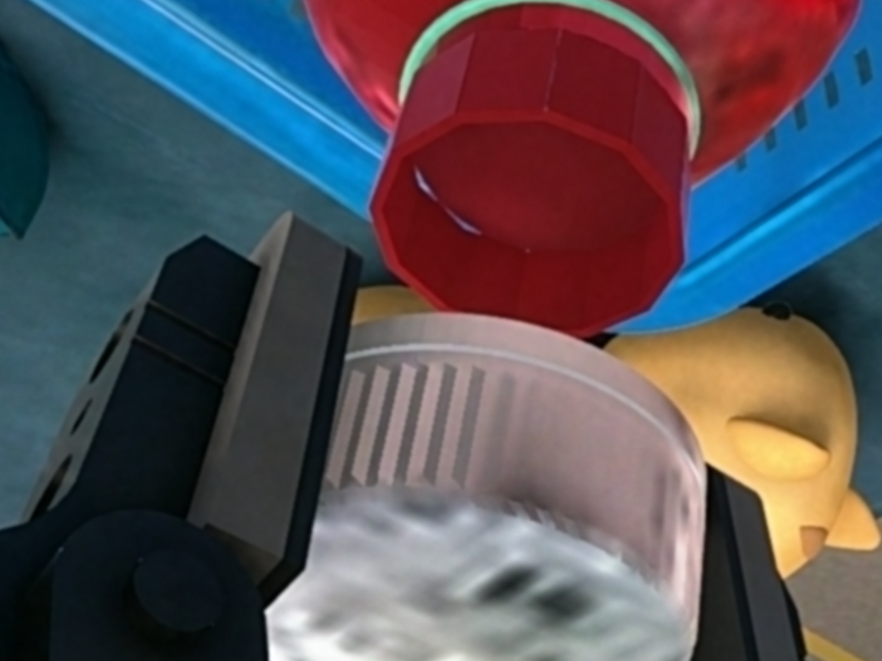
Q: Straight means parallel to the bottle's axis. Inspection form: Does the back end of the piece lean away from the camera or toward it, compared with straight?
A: The back end leans 2° toward the camera.
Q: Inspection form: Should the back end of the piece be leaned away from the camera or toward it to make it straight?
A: The back end should be leaned 2° away from the camera.
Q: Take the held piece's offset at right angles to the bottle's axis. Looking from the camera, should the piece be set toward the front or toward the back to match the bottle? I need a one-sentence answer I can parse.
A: It should be set toward the back.
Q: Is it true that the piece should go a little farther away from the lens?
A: Yes
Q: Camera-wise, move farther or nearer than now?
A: Farther
